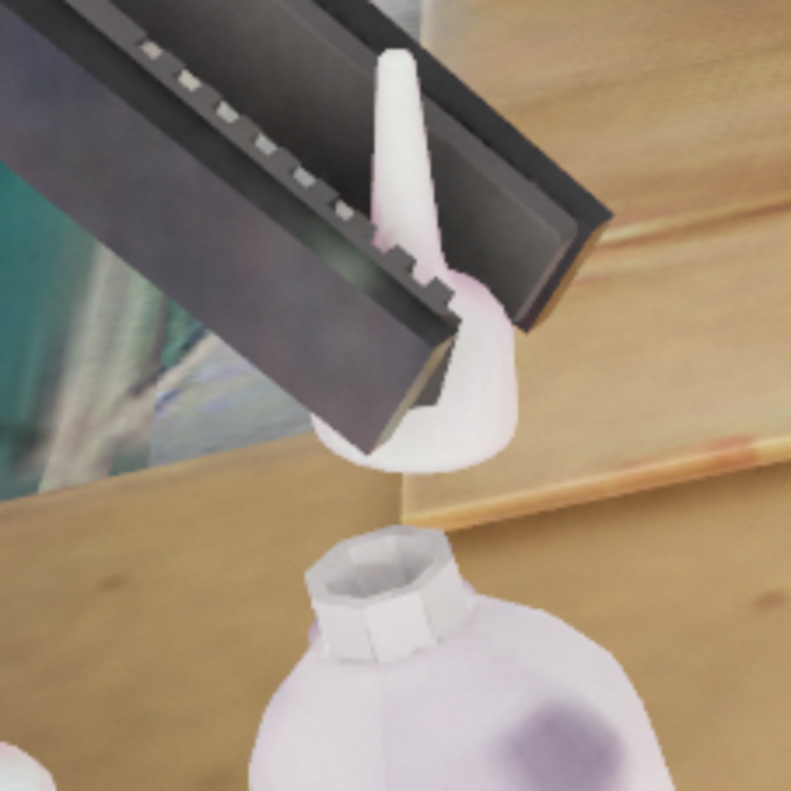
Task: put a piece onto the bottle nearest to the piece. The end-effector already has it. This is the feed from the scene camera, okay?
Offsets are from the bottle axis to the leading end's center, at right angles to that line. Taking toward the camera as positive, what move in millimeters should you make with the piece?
5 mm
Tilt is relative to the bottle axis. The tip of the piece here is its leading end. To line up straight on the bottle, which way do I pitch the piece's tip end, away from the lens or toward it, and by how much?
Toward the lens, 9°
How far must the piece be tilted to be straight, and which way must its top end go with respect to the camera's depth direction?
9 degrees, top end away from the camera
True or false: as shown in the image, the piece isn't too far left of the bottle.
True
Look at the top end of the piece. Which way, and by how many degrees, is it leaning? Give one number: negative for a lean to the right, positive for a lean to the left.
-11°
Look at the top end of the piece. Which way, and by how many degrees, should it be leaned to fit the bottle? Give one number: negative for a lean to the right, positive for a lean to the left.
+11°
